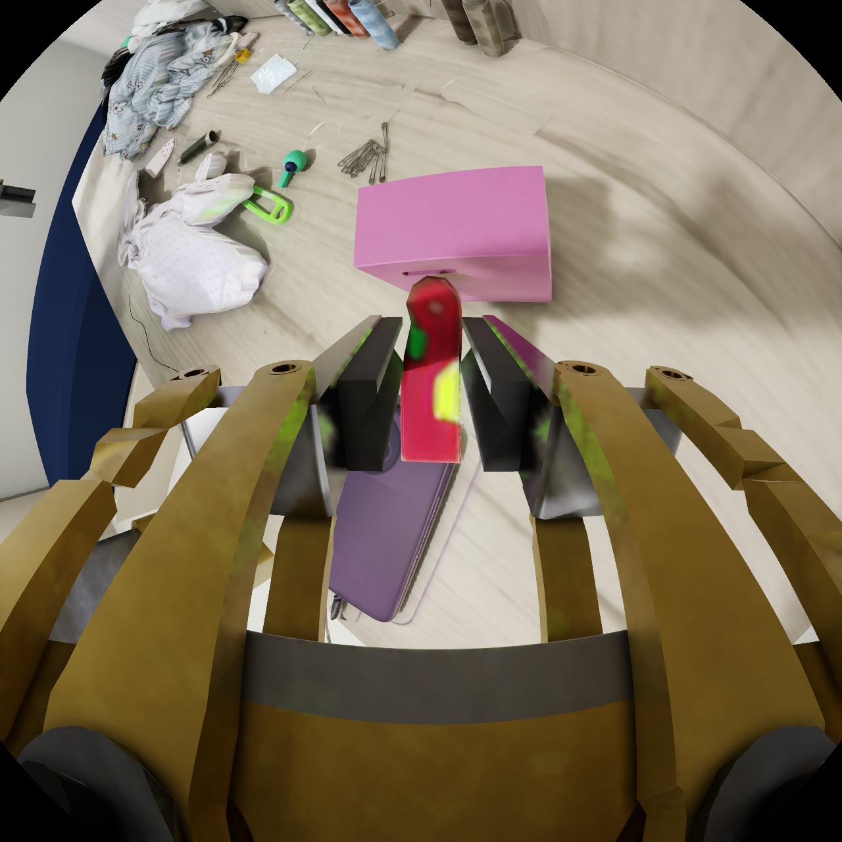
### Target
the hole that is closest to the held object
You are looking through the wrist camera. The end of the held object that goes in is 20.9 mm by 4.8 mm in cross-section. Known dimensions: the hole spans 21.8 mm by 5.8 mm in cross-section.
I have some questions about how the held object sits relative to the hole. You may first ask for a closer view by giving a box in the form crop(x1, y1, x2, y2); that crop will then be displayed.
crop(280, 150, 590, 460)
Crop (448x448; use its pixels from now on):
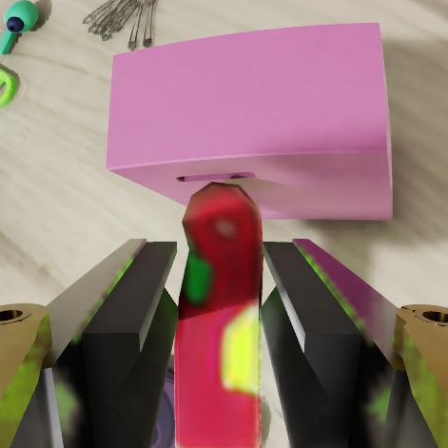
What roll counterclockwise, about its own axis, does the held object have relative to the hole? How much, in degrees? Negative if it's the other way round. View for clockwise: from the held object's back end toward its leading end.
-18
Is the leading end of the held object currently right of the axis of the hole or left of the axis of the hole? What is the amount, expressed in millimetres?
right, 1.9 mm
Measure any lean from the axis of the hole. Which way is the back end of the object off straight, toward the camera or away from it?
Away from the camera, by 7°.
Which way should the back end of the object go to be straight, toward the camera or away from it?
Toward the camera, by 7°.
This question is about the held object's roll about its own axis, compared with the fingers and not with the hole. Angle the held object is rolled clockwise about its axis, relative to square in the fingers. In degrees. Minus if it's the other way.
-1
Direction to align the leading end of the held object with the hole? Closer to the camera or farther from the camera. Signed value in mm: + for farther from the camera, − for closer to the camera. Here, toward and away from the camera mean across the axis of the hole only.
4.2
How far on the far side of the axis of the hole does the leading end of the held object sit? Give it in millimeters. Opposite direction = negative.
-4.2
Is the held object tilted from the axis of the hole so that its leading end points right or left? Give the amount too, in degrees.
left, 1°
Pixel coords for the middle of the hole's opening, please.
(215, 176)
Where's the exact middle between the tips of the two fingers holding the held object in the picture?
(219, 281)
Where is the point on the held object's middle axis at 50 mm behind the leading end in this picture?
(220, 375)
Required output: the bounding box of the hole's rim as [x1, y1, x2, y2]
[176, 172, 255, 181]
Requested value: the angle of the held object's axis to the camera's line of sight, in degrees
83°
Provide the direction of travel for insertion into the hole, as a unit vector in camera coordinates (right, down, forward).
[0.02, -0.99, -0.15]
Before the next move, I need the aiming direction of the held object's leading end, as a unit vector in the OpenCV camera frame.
[0.00, -0.96, -0.27]
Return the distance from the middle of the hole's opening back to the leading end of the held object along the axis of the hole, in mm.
2.5 mm
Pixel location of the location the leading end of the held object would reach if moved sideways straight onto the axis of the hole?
(215, 186)
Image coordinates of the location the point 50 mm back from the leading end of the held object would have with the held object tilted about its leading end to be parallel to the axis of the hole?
(217, 379)
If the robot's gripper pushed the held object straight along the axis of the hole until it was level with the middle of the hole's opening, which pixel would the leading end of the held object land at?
(222, 172)
